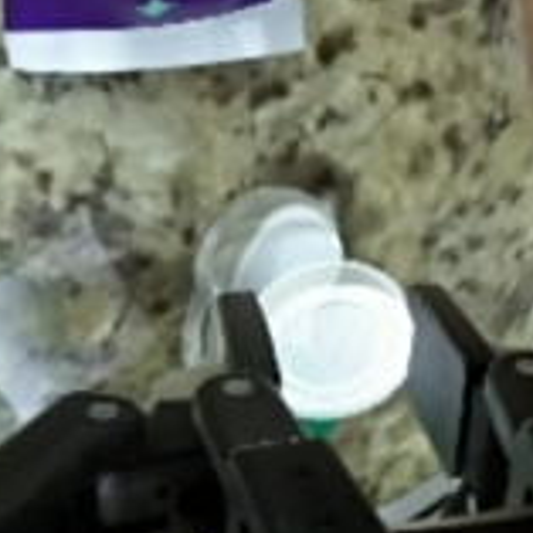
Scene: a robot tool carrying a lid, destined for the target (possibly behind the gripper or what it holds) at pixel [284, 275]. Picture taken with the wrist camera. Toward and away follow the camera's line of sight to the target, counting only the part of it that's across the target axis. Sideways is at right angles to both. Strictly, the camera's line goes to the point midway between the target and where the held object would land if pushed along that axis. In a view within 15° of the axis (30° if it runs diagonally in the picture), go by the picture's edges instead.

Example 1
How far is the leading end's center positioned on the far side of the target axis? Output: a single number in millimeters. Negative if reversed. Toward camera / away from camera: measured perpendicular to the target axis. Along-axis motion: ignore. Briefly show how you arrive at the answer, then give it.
Leading end at [327, 332], target at [284, 275]
Gap along the axis ≈ 16.5 mm
Pushed straight on, it lands at [289, 290]
Its miss has a component of 14.6 px farther from the camera
Scale that way ≈ 3.71 px/mm
Offset = 14.6 / 3.71 = 3.9 mm
Answer: 3.9
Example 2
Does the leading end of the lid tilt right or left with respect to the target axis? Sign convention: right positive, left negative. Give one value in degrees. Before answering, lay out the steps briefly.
Leading end at [327, 332]
10 mm back along its center line: [335, 363]
If it were straight, that would be at [352, 360]
The difference has a component of 15.0 px left
At about 5.54 px/mm, that's 15.0 / 5.54 = 2.7 mm
Its rear end leans asin(2.7 / 10) = 16° that way, so its leading end points right
Answer: 16
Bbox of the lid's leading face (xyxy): [244, 260, 409, 396]
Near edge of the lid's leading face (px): [282, 275]
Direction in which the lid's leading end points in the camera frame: [0.00, -0.35, 0.94]
